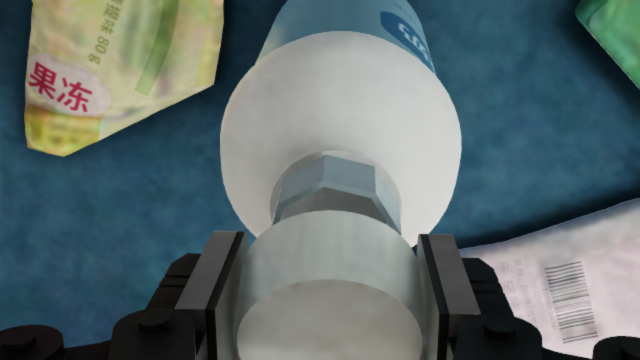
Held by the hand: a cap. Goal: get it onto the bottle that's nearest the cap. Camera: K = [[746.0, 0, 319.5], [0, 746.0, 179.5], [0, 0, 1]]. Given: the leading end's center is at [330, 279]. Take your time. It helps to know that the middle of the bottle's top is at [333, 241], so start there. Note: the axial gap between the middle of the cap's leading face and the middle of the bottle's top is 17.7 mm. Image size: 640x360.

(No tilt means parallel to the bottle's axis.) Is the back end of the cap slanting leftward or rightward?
It slants rightward.
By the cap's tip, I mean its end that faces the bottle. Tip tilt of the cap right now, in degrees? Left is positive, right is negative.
+2.2°
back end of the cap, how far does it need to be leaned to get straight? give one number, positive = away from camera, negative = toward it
-10.7°
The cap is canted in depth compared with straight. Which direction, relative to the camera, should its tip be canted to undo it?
Away from the camera
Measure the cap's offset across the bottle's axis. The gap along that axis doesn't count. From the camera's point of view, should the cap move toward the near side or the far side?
Toward the far side.
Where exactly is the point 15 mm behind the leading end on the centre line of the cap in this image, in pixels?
[329, 336]
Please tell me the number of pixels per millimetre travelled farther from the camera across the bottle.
3.8
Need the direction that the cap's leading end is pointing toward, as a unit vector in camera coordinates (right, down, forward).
[0.02, -0.60, 0.80]
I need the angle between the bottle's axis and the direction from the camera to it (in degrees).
31.0°
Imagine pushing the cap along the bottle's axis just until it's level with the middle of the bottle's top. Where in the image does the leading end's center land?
[333, 234]
